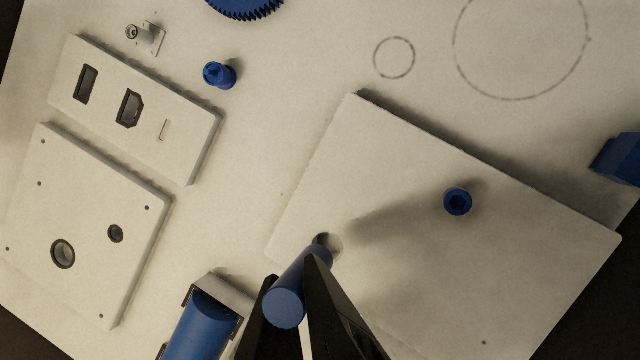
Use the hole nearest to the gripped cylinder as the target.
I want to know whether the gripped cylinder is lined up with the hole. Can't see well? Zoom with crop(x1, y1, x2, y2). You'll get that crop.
crop(240, 190, 390, 340)
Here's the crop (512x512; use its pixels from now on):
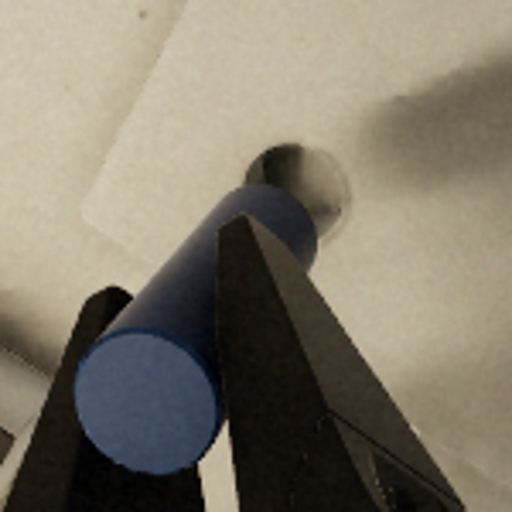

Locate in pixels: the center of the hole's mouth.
(292, 194)

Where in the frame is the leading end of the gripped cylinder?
(262, 237)

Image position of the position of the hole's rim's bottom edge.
(292, 243)

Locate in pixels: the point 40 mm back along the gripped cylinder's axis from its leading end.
(173, 364)

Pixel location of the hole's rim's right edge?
(343, 197)

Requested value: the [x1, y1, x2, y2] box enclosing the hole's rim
[243, 144, 343, 243]

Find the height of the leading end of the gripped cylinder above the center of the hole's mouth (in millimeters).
28.6 mm

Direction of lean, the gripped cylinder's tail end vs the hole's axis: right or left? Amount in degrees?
Left, 0.5°

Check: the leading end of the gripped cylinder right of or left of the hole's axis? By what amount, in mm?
Right, 1.9 mm

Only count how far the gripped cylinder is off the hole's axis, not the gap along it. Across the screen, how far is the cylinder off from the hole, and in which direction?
1.9 mm to the right

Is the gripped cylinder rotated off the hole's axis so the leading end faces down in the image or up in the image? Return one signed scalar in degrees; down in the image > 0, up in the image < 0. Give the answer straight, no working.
-0.6

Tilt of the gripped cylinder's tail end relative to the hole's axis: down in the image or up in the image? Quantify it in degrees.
Down, 0.6°

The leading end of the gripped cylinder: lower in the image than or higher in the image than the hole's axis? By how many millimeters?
Higher, 2.7 mm

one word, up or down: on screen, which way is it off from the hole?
up

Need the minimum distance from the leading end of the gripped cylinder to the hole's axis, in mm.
3.3 mm
